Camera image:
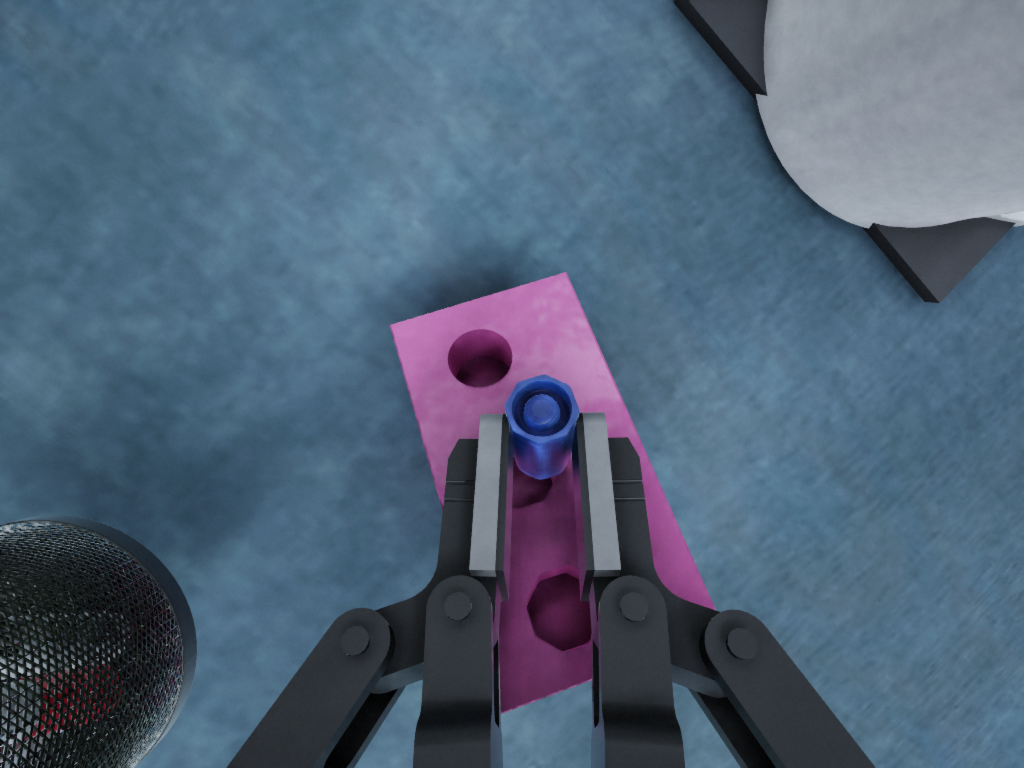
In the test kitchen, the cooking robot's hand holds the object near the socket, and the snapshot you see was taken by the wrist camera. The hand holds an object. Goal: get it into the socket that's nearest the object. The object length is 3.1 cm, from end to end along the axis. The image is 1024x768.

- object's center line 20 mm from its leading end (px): [541, 425]
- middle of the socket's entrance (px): [519, 471]
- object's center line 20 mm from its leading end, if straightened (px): [542, 426]
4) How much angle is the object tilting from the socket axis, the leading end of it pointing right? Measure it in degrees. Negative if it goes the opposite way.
0.7
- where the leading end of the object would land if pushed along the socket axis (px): [541, 462]
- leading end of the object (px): [541, 451]
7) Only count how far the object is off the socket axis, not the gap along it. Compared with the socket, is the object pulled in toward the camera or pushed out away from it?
Pushed out
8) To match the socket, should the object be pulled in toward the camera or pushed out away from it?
Pulled in
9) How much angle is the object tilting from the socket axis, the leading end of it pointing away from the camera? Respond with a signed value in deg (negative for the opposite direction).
-0.5
